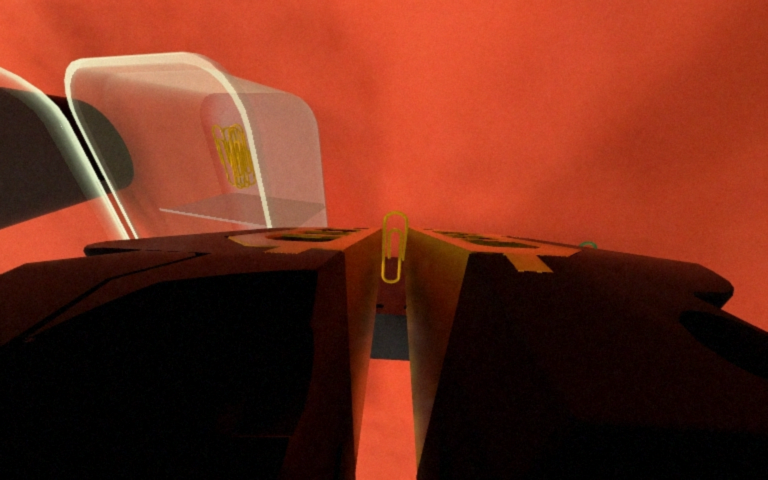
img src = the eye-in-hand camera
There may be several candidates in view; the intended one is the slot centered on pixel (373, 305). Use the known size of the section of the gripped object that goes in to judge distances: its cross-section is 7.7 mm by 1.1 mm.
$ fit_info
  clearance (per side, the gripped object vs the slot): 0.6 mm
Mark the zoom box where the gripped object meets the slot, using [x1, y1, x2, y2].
[330, 200, 460, 330]
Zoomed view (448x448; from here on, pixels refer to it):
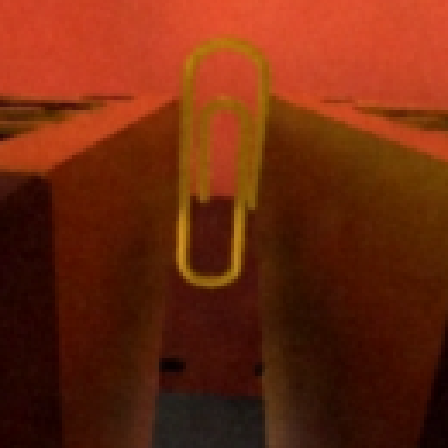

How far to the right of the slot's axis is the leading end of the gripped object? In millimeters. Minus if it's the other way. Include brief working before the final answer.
Leading end at (208, 285), slot at (150, 364)
Gap along the axis ≈ 10.9 mm
Pushed straight in, it lands at (206, 353)
Its miss has a component of 55.8 px to the right
Scale that way ≈ 7.8 px/mm
Offset = 55.8 / 7.8 = 7.2 mm
Answer: +7.2

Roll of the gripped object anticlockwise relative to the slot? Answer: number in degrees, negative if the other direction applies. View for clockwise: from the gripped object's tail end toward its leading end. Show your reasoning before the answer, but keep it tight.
Across its leading end, its midline runs from (184, 283) to (232, 287)
Matched to the slot, that would run from (184, 284) to (232, 286)
So it's rolled about 1° clockwise
Answer: -1

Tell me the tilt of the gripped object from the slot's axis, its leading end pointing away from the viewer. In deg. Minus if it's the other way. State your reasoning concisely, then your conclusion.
If it were straight, the gripped object would be seen about 53° from end-on
It's seen about 43° from end-on
Its tail end leans 53 - 43 = 10° toward the viewer, so its leading end points away from the viewer
Answer: +10

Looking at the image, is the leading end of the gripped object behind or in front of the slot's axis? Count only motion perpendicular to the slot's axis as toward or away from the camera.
behind

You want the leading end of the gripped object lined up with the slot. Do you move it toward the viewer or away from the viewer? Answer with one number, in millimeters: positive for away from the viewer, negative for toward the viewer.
-2.0

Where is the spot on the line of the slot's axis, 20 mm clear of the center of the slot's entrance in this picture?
(149, 232)

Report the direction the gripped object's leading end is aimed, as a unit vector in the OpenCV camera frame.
[-0.02, 0.80, 0.60]

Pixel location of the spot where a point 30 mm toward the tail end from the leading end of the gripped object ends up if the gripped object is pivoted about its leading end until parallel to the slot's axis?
(214, 57)

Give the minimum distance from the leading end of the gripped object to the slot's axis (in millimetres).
7.4 mm
